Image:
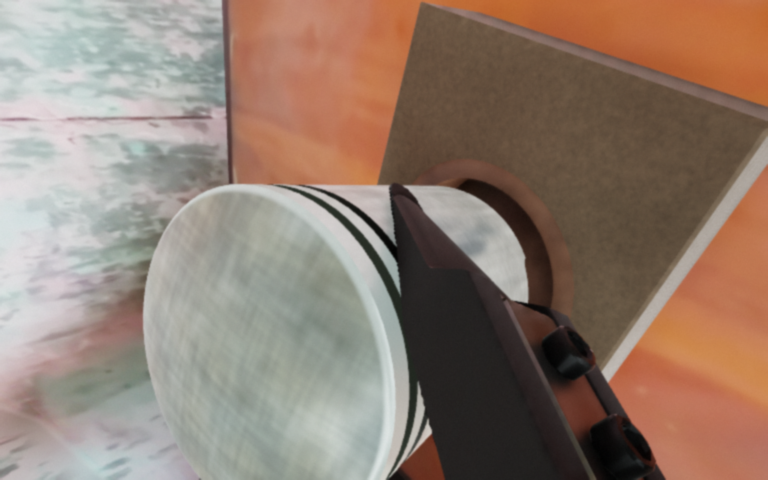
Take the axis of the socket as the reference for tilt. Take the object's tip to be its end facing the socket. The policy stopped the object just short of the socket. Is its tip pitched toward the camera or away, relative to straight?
Its tip is pitched away from the camera.
